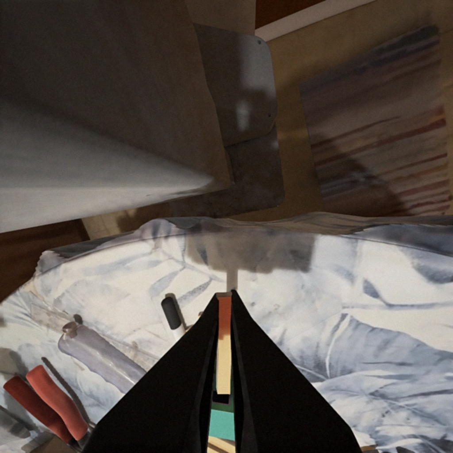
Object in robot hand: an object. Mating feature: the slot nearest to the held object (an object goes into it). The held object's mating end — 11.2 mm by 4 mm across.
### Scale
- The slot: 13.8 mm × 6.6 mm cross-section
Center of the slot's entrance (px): (220, 397)
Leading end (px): (223, 390)
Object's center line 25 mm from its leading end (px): (223, 370)
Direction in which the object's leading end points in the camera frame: [-0.01, 0.94, 0.33]
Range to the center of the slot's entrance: 17.9 cm
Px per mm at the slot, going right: 1.3
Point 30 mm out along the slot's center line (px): (219, 367)
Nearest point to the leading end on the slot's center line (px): (220, 395)
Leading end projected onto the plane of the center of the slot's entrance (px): (223, 392)
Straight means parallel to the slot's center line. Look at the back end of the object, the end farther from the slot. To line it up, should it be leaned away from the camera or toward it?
Away
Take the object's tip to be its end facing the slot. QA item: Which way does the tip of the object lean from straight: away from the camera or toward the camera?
The tip leans 5° away from the camera.
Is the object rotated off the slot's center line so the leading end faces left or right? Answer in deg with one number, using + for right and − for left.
0
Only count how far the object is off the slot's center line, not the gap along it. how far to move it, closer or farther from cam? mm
closer, 2.5 mm
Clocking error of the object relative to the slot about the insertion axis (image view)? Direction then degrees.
CCW 6 deg
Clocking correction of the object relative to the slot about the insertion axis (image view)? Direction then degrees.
CW 6 deg
